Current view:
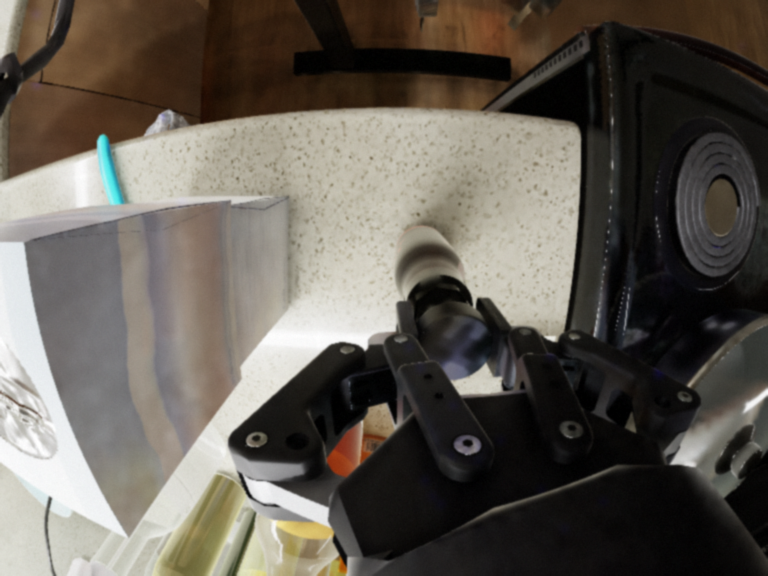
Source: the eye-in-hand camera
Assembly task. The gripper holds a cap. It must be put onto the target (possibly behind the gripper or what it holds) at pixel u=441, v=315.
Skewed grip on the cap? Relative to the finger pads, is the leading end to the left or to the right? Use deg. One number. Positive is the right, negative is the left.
0
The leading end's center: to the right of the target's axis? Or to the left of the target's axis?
Right
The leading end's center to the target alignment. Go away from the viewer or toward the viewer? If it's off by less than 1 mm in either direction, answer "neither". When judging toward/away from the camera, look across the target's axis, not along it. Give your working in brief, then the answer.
Leading end at [449, 334], target at [441, 315]
Gap along the axis ≈ 9.1 mm
Pushed straight on, it lands at [447, 326]
Its miss has a component of 12.3 px away from the viewer
Scale that way ≈ 2.03 px/mm
Offset = 12.3 / 2.03 = 6.1 mm
Answer: Toward
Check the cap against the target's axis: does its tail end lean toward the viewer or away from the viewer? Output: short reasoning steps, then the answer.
Leading end at [449, 334]
10 mm back along its center line: [454, 347]
If it were straight, that would be at [452, 344]
The difference has a component of 3.2 px away from the viewer
At about 2.17 px/mm, that's 3.2 / 2.17 = 1.5 mm
Its tail end leans asin(1.5 / 10) = 9° that way, so its leading end points toward the viewer
Answer: Away
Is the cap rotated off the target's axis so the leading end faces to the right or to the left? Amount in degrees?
1° left
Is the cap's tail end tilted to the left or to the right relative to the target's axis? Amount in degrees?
1° right
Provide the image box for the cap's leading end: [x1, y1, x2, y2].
[412, 300, 485, 364]
